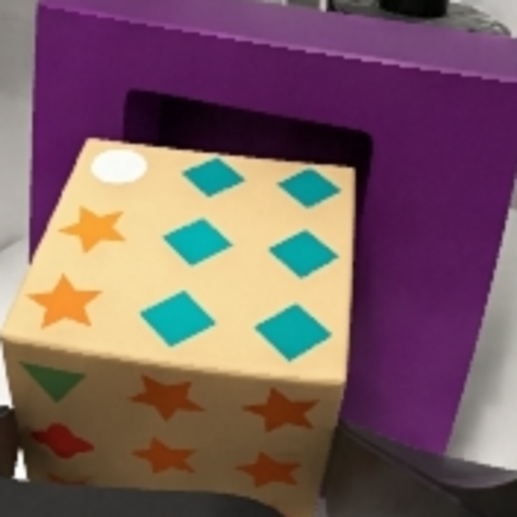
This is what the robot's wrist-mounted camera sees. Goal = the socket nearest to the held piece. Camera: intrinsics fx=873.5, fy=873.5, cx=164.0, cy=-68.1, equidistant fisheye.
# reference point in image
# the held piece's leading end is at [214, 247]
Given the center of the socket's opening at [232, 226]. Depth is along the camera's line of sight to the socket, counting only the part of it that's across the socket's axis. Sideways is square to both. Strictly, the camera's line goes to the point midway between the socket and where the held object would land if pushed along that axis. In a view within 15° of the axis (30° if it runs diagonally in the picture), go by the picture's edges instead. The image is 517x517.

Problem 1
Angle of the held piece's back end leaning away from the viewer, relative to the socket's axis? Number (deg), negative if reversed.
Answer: 9
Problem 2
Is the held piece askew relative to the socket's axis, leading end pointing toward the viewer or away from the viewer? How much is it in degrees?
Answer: toward, 9 degrees
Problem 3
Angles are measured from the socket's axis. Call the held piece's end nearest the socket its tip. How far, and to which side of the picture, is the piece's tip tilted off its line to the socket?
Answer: 18° to the left
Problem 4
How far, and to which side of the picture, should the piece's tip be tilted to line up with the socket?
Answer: 18° to the right
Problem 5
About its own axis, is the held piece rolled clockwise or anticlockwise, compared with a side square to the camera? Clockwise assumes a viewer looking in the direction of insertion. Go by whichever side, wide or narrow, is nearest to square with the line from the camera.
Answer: anticlockwise
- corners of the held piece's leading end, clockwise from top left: [88, 133], [355, 163], [323, 340], [97, 311]
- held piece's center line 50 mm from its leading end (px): [174, 422]
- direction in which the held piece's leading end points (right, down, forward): [0.19, -0.38, 0.90]
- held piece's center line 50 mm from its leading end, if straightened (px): [122, 360]
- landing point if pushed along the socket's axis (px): [232, 224]
